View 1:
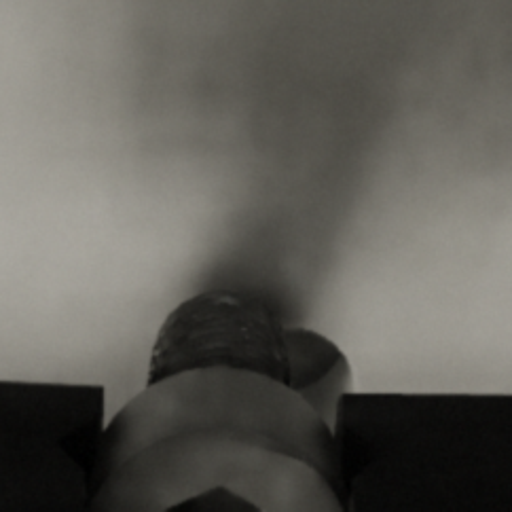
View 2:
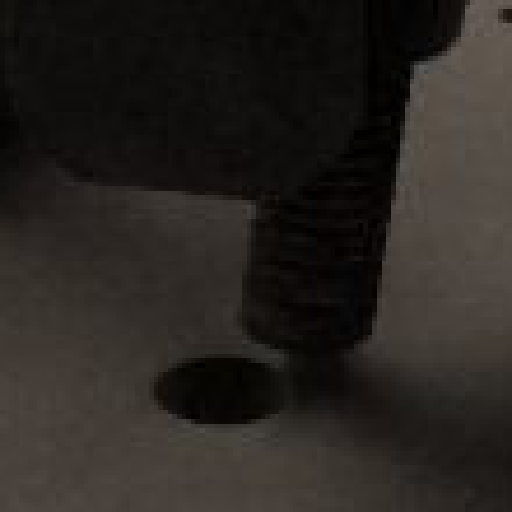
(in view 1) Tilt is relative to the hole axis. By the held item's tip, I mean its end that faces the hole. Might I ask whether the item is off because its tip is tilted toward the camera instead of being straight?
No

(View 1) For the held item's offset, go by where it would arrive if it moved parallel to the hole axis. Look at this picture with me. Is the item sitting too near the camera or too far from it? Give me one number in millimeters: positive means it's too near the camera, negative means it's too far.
+4.0 mm

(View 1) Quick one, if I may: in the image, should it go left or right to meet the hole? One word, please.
right

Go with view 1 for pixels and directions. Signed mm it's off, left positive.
4.1 mm
